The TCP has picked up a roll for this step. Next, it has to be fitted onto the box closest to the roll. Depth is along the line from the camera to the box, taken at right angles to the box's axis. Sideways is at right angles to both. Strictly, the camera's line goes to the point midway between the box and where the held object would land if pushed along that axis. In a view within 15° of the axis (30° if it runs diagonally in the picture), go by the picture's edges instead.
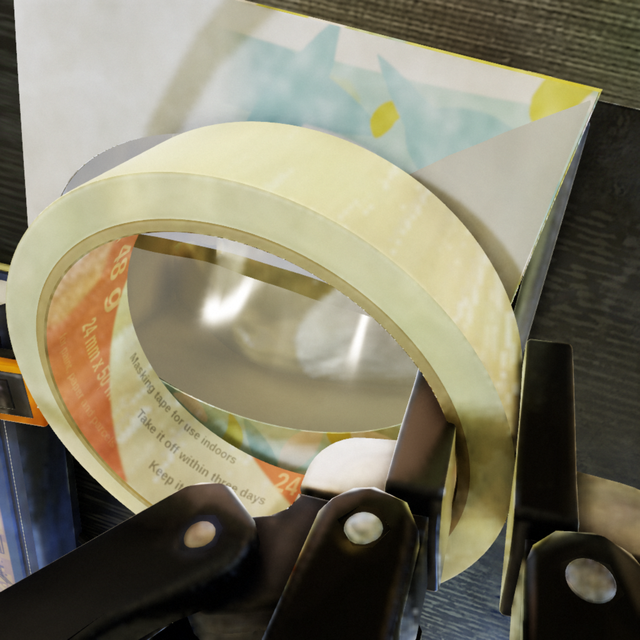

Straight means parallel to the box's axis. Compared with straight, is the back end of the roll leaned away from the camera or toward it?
Away from the camera
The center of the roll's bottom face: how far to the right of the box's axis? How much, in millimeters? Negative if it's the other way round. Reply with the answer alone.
+15.5
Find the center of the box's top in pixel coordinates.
[240, 293]
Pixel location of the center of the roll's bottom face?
[285, 350]
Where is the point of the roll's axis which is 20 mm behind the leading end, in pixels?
[243, 415]
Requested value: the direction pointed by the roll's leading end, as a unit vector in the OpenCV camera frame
[0.34, -0.55, 0.77]
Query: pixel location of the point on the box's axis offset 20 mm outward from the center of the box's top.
[201, 332]
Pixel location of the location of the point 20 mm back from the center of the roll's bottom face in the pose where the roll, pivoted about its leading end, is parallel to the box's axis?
[251, 403]
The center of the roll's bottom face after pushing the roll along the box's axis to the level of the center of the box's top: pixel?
[299, 329]
